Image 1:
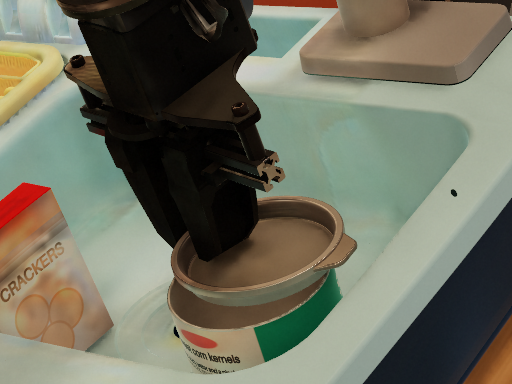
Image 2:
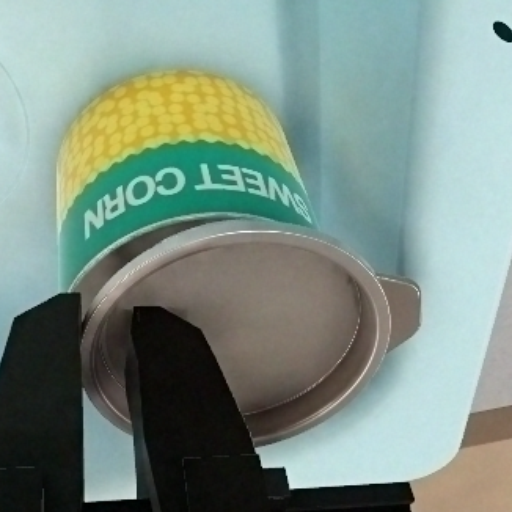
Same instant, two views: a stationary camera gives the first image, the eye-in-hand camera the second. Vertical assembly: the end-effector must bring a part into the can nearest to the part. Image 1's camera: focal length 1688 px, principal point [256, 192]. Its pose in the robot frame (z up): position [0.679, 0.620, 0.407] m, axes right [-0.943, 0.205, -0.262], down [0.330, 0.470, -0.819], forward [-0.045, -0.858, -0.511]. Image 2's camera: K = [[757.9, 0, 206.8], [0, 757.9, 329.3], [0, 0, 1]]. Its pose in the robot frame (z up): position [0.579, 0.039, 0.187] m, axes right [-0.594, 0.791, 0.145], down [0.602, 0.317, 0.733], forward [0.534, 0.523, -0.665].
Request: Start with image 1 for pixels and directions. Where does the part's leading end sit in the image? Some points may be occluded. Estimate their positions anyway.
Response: [262, 262]
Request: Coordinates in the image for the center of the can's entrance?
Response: [248, 277]
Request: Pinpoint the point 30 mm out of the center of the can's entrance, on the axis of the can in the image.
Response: [225, 208]
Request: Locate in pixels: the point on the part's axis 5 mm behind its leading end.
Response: [258, 250]
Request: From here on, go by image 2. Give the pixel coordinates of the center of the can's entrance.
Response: [202, 324]
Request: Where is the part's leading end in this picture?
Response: [230, 326]
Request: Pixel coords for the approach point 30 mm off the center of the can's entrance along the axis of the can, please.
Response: [225, 441]
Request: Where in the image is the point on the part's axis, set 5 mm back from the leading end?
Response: [234, 343]
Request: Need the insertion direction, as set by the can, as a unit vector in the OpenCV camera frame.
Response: [-0.15, -0.73, 0.66]
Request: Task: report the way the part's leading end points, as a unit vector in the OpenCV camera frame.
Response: [-0.13, -0.69, 0.71]
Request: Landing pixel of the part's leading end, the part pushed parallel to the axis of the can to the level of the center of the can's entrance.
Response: [226, 309]
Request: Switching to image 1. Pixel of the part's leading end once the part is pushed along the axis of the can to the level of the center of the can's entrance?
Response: [265, 273]
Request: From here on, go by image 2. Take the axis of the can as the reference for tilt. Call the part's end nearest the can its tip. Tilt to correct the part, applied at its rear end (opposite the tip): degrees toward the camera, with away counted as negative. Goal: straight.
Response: -4°
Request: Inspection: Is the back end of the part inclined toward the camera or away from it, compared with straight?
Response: The back end is inclined 4° toward the camera.
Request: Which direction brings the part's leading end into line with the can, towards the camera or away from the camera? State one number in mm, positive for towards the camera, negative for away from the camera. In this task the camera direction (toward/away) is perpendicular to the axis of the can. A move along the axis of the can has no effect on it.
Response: -3.1
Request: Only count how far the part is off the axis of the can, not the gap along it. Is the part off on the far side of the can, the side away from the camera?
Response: No
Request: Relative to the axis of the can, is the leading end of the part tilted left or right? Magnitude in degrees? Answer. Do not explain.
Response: 0 deg
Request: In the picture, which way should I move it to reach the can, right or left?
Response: left
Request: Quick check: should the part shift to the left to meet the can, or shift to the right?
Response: It should shift to the left.
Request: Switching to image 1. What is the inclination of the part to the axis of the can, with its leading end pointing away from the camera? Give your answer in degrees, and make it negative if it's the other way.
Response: -3
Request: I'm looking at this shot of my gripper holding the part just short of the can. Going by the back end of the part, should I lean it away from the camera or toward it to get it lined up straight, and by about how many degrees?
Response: Toward the camera, 3°
